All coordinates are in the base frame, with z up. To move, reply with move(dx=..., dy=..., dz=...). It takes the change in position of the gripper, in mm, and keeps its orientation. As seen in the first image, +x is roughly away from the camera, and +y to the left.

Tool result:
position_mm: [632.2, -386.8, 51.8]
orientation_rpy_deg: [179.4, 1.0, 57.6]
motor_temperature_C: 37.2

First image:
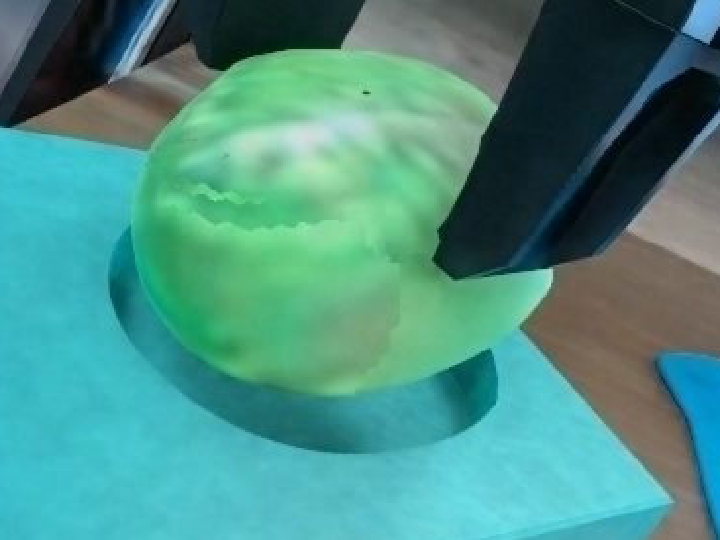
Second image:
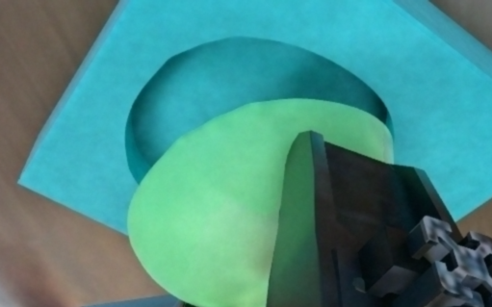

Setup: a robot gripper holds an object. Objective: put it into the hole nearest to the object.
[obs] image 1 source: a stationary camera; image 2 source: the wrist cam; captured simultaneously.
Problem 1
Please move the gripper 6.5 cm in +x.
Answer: move(dx=65.0, dy=0.0, dz=0.0)
